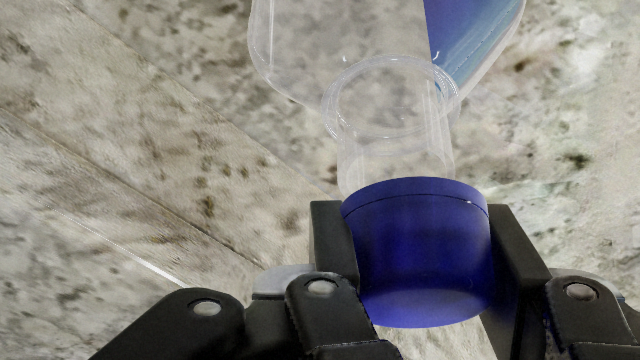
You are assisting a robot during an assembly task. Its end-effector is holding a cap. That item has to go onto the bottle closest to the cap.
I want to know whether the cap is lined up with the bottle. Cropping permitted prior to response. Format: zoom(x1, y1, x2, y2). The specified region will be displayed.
zoom(280, 100, 540, 360)
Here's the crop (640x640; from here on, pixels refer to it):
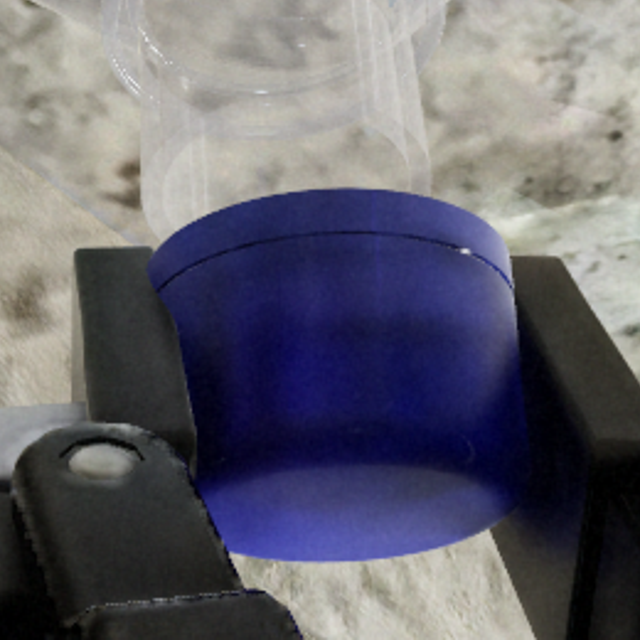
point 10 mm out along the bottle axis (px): [293, 284]
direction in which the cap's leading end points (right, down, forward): [-0.01, -0.88, 0.47]
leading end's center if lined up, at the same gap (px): [290, 248]
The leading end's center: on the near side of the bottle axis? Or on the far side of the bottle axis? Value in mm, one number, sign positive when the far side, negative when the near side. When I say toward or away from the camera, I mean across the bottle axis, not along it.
3.7
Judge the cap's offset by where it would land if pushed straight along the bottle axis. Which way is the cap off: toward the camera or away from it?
Away from the camera, 3.7 mm.
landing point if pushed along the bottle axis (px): [319, 217]
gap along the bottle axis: 6.1 mm
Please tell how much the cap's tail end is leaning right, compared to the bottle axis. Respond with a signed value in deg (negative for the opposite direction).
-1
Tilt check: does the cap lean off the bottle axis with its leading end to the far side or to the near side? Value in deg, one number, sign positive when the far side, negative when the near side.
-12
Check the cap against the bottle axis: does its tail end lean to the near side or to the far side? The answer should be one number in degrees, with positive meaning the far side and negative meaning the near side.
12
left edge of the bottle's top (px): [140, 206]
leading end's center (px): [325, 271]
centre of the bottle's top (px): [285, 193]
